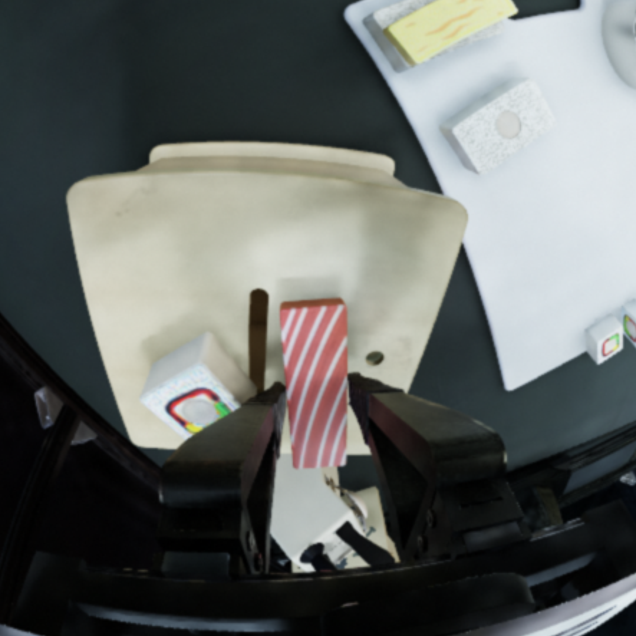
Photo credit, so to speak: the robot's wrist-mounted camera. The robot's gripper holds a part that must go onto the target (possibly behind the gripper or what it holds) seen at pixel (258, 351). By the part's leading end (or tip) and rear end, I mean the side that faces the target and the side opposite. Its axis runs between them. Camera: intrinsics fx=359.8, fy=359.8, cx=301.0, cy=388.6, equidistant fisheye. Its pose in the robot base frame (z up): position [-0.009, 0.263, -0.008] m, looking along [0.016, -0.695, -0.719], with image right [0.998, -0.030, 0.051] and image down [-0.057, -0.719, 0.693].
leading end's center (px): (315, 384)
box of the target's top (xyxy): [62, 183, 475, 455]
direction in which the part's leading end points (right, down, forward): [-0.03, -0.48, 0.87]
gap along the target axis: 11.3 mm
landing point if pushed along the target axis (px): (313, 367)
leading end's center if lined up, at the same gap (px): (257, 368)
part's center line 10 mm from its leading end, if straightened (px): (317, 401)

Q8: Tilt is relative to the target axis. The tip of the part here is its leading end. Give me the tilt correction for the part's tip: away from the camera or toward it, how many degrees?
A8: Toward the camera, 15.0°

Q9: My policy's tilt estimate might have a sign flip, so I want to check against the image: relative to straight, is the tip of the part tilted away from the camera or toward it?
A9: The tip is tilted away from the camera.

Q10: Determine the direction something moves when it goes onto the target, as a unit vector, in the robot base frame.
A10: [0.00, 0.00, -1.00]

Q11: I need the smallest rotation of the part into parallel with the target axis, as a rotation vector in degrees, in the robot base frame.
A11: [15, 1, 0]

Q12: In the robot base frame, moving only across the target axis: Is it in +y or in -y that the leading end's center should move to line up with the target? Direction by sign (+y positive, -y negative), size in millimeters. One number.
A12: 11.0

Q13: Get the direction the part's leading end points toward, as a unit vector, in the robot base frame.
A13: [0.01, -0.26, -0.97]

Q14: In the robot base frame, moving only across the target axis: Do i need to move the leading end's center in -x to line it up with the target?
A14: yes

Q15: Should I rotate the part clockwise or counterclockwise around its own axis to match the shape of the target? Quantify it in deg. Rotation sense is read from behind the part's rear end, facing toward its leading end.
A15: 8.6° clockwise

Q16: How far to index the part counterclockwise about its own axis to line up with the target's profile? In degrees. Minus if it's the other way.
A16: -8.6

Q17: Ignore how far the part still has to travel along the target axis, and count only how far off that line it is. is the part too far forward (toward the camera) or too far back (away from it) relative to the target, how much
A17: too far back, 10.2 mm

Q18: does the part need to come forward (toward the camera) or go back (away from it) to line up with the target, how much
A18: forward, 10.2 mm
